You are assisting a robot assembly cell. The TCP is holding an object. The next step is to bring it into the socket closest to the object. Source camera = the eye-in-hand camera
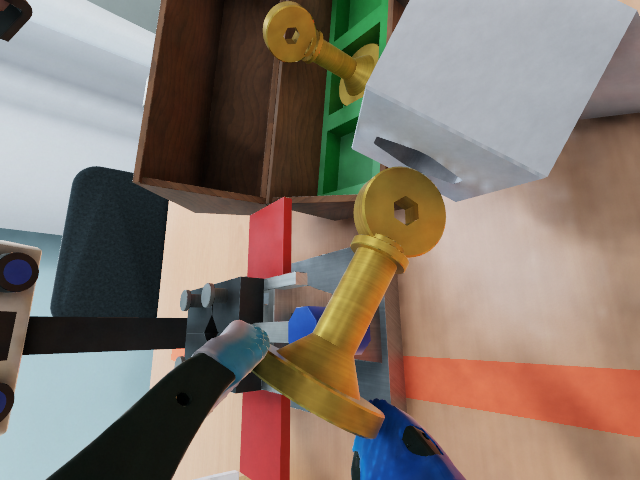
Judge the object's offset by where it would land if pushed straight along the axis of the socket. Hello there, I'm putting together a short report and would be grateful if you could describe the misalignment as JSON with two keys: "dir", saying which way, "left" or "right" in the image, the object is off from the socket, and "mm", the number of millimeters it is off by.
{"dir": "right", "mm": 3.0}
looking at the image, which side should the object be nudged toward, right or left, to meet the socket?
left
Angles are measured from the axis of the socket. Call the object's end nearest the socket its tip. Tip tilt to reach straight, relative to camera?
16.8° toward the camera.
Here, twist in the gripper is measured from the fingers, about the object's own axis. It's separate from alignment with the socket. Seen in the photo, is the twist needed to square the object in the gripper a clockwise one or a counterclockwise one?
It's a clockwise twist.
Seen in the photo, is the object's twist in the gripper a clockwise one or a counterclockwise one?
It's a counterclockwise twist.
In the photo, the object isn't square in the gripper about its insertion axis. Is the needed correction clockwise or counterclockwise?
Clockwise
